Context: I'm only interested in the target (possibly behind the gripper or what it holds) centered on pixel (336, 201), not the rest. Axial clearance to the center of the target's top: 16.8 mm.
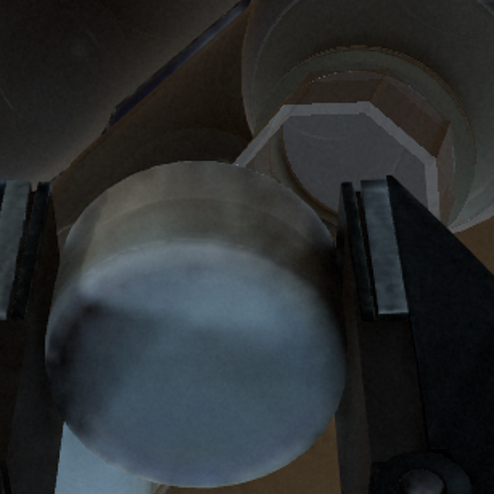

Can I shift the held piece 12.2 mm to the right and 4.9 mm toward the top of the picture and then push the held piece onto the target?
No. Tilt the held piece's tail end 15° to the left and 7° toward the top of the picture, pivoting on its leading end. Then make that move, and push it straight on.
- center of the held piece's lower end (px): [200, 282]
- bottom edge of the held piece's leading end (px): [200, 395]
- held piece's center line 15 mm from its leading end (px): [196, 361]
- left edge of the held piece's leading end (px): [59, 285]
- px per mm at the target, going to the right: 8.1
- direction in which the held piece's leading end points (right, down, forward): [0.03, -0.48, 0.88]
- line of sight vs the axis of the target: 25°
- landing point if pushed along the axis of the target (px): [239, 226]
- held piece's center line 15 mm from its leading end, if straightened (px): [158, 343]
